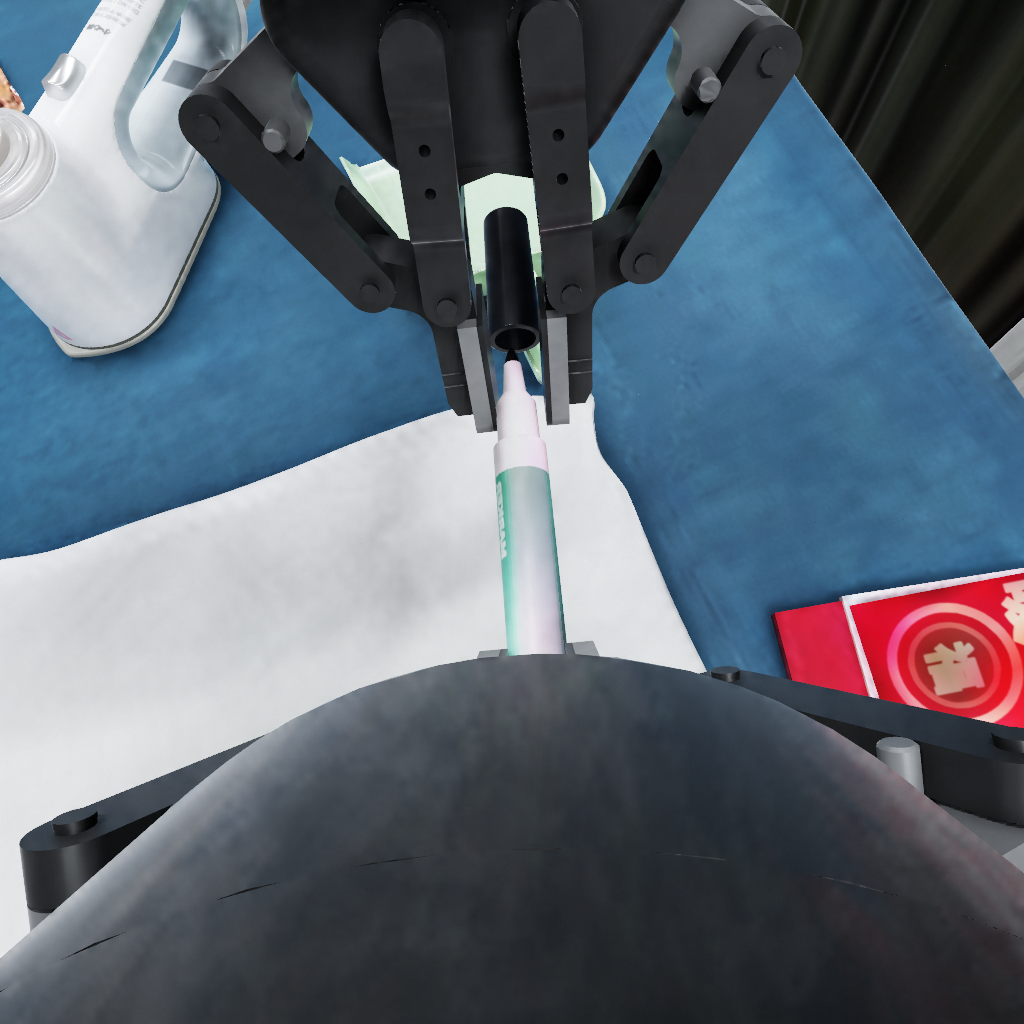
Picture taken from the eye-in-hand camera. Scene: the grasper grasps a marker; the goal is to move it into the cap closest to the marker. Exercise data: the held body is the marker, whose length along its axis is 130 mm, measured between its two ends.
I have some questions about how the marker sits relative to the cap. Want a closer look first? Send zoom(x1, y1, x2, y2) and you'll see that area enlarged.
zoom(450, 300, 600, 450)
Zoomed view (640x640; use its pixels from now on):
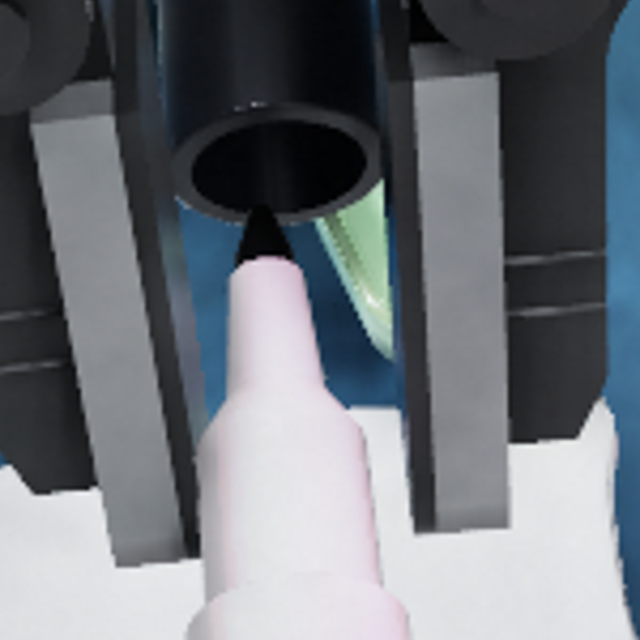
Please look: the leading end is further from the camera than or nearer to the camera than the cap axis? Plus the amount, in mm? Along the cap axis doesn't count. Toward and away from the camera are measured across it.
0.4 mm further
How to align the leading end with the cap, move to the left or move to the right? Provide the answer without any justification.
Right
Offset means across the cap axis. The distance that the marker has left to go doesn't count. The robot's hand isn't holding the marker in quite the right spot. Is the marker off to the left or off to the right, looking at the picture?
It's off to the left.
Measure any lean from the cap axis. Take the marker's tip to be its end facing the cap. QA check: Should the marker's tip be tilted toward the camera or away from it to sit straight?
The tip should be tilted 7.1° toward the camera.
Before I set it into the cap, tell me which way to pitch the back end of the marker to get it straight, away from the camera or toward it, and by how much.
Away from the camera by 7.1°
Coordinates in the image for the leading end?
(260, 211)
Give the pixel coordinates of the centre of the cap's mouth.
(278, 169)
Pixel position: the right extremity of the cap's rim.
(367, 161)
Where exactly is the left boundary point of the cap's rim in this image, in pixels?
(190, 176)
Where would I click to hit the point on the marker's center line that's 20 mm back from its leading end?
(281, 450)
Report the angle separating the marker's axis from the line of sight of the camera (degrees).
52.4
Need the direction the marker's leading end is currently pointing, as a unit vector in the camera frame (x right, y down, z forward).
[-0.07, -0.90, 0.43]
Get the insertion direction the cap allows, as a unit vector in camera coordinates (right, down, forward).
[-0.07, -0.95, 0.32]
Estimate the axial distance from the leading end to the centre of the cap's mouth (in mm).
3.0
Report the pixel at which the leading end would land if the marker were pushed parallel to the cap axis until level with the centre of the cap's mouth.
(257, 174)
